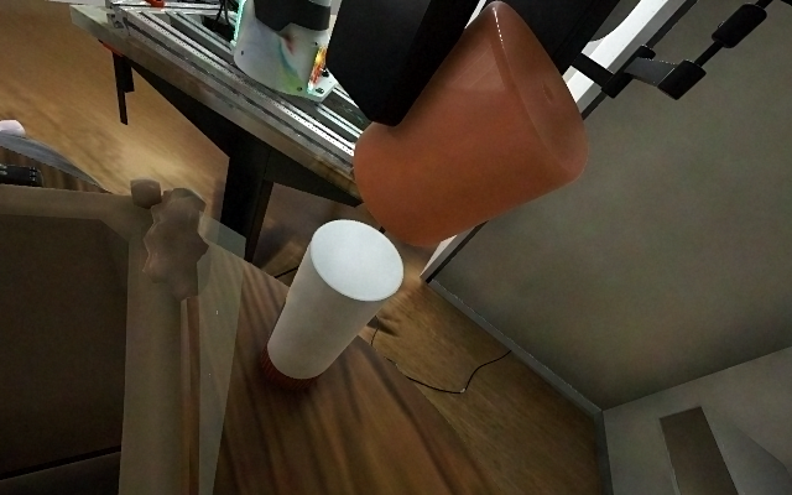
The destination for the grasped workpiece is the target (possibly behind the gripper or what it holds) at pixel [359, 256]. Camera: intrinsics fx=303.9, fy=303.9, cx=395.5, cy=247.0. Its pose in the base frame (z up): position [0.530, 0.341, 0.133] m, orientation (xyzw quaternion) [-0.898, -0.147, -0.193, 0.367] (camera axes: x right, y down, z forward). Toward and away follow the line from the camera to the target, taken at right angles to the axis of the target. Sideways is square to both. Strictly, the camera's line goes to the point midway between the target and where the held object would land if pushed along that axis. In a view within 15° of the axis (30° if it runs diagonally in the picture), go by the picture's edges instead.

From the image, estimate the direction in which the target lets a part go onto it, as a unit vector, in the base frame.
[0.00, 0.00, -1.00]

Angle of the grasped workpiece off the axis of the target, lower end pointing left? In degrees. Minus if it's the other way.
19

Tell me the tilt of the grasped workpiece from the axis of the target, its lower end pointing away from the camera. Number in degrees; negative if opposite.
11

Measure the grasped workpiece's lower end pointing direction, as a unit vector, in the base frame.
[-0.27, 0.25, -0.93]
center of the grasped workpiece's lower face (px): [408, 184]
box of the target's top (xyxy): [310, 219, 403, 301]
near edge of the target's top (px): [337, 291]
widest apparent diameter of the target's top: 100 px
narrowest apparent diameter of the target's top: 73 px
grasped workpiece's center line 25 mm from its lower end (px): [517, 113]
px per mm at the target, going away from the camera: 2.7
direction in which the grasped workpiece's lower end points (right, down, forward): [-0.63, 0.28, 0.72]
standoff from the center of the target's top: 26.7 mm
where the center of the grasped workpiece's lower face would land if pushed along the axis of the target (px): [360, 257]
